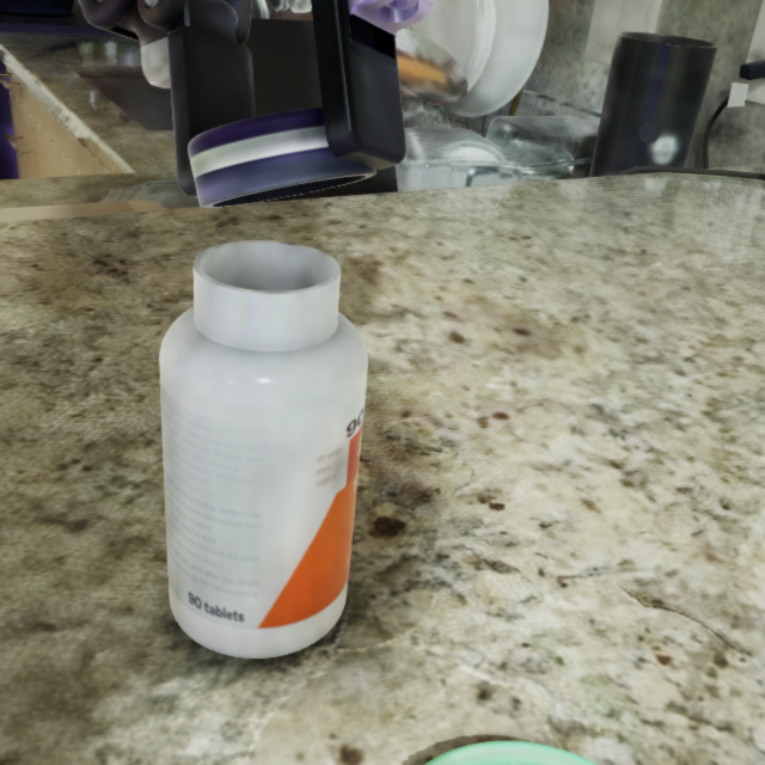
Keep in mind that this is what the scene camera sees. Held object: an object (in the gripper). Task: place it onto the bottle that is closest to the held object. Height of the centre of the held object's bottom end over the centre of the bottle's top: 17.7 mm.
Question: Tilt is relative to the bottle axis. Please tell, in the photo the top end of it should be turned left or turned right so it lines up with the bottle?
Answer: right
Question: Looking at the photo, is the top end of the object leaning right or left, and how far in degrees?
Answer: Left, 14°
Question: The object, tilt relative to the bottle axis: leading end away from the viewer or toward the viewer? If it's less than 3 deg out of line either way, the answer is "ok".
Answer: Toward
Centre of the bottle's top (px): (268, 265)
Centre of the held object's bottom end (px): (289, 191)
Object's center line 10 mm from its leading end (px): (280, 146)
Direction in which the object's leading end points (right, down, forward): [0.19, 0.97, 0.18]
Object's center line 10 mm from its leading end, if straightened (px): (291, 146)
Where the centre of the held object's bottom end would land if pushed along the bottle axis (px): (286, 265)
